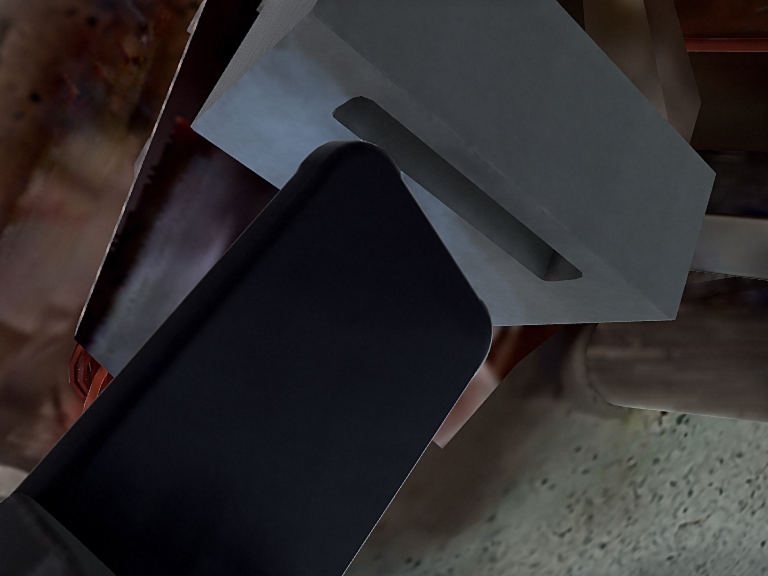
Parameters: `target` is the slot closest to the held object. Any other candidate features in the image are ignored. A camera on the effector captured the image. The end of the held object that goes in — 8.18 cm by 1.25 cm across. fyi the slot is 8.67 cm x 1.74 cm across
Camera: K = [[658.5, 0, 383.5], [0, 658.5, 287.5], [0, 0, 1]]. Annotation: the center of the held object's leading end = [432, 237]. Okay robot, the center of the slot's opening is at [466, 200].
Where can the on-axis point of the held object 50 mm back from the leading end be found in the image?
[319, 386]
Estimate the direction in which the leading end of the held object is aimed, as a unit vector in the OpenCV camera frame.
[0.57, -0.75, 0.33]
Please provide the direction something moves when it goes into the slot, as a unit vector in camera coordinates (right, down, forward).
[0.39, -0.86, 0.32]
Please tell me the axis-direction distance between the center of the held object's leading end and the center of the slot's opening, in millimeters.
14.3 mm
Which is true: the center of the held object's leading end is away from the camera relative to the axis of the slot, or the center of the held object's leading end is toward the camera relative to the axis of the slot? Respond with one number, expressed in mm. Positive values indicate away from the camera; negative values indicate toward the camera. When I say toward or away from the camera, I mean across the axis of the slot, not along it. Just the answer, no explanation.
-0.6
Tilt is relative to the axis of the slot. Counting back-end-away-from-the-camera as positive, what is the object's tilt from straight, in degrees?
-2.0 degrees
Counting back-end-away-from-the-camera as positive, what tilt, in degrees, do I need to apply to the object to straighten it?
2.0 degrees
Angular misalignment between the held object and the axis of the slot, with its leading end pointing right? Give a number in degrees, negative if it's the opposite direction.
12.2
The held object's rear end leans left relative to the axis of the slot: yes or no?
Yes
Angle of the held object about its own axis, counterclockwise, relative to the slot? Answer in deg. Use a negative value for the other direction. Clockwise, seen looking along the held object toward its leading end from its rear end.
-16.3
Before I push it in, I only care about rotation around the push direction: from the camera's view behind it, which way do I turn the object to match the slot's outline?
Counterclockwise
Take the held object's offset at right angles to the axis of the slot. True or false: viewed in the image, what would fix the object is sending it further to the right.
True
